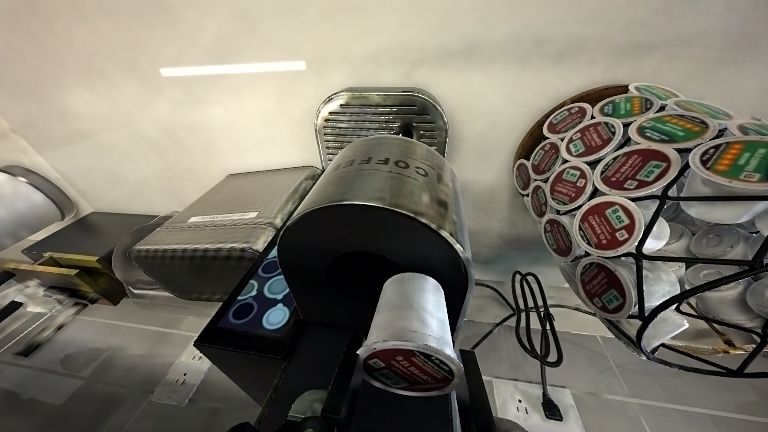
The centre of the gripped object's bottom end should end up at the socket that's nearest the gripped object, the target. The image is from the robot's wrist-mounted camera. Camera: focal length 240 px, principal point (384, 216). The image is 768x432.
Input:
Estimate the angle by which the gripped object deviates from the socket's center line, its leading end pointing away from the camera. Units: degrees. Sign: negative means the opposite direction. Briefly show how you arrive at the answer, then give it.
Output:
Leading end at (412, 291)
30 mm back along its center line: (409, 339)
If it were straight, that would be at (408, 341)
The difference has a component of 1.8 px toward the camera
At about 0.93 px/mm, that's 1.8 / 0.93 = 1.9 mm
Its tail end leans asin(1.9 / 30) = 4° that way, so its leading end points away from the camera
=> 4
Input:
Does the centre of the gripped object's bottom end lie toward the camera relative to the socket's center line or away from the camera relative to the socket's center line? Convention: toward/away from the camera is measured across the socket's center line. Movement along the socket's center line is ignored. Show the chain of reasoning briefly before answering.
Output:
Leading end at (412, 291), socket at (367, 281)
Gap along the axis ≈ 4.4 mm
Pushed straight in, it lands at (413, 284)
Its miss has a component of 4.7 px toward the camera
Scale that way ≈ 0.96 px/mm
Offset = 4.7 / 0.96 = 4.9 mm
=> toward
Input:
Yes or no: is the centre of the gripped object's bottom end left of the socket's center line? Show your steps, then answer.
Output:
Leading end at (412, 291), socket at (367, 281)
Gap along the axis ≈ 4.4 mm
Pushed straight in, it lands at (413, 284)
Its miss has a component of 45.1 px right
Scale that way ≈ 1.59 px/mm
Offset = 45.1 / 1.59 = 28.4 mm
=> no
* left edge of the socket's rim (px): (325, 273)
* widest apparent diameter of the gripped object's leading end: 59 px
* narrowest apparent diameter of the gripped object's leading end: 38 px
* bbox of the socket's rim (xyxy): [326, 251, 411, 306]
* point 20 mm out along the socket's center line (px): (360, 310)
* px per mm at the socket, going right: 1.6
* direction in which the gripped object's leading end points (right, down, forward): [0.15, -0.56, 0.81]
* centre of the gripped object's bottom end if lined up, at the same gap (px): (366, 287)
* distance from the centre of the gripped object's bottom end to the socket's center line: 28.8 mm
